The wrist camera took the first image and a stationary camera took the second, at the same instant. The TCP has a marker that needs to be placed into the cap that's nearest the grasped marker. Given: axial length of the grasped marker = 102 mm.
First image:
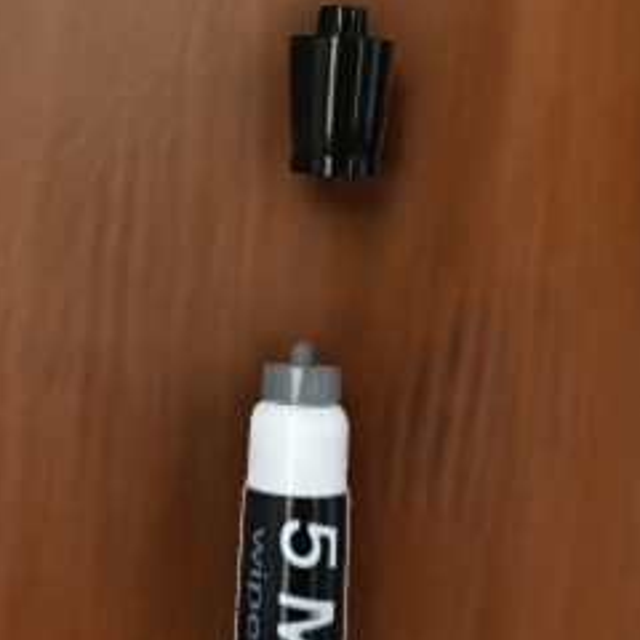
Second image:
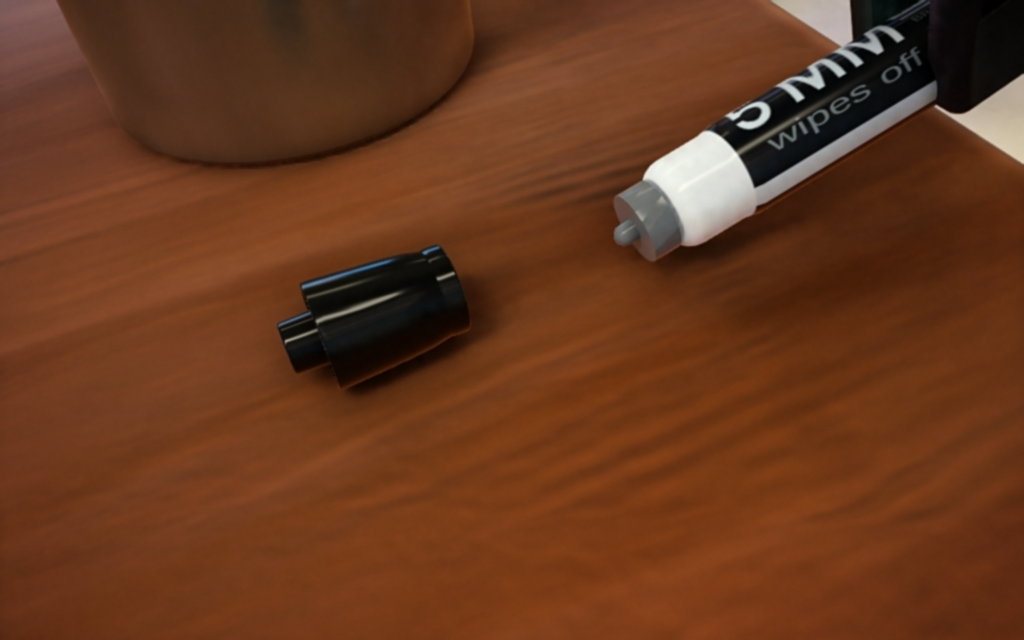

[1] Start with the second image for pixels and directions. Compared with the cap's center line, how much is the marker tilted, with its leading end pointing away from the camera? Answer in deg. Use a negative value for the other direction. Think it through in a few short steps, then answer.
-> Leading end at [615, 240]
50 mm back along its center line: [853, 97]
If it were straight, that would be at [848, 152]
The difference has a component of 29.6 px toward the camera
At about 3.86 px/mm, that's 29.6 / 3.86 = 7.7 mm
Its tail end leans asin(7.7 / 50) = 9° that way, so its leading end points away from the camera
=> 9
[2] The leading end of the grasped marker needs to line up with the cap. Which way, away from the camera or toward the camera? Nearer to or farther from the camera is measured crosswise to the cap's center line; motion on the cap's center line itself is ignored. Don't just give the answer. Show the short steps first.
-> The second image: leading end at [615, 240], cap at [452, 287]
The first image: leading end at [303, 342], cap at [333, 173]
Let g be the gap along the axis, d the offset away from the second image's camera, and s the offset downward in the second image
s ≈ 2.3 mm
In the second image it looks 29.0 mm out along the axis: 0.98 g - 0.19 d = 29.0
In the first image it looks -3.2 mm across the axis (right is positive): 0.68 d - 0.73 s = -3.2
Solving: g = 29.2 mm, d = -2.2 mm
=> away
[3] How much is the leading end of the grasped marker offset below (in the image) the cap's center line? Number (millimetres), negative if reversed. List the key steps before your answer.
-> Leading end at [615, 240], cap at [452, 287]
Gap along the axis ≈ 29.1 mm
Pushed straight in, it lands at [460, 299]
Its miss has a component of 14.0 px down in the image
Scale that way ≈ 6.08 px/mm
Offset = 14.0 / 6.08 = 2.3 mm
=> 2.3
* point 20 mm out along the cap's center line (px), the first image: [325, 290]
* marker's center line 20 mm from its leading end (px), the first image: [297, 467]
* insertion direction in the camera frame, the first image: [0.06, -1.00, 0.01]
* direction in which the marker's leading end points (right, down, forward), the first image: [0.05, -0.97, 0.24]
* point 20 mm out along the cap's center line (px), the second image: [559, 247]
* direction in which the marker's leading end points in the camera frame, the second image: [-0.85, 0.51, -0.08]
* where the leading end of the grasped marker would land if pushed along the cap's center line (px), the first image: [314, 172]
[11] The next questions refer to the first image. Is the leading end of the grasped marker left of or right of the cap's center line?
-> left
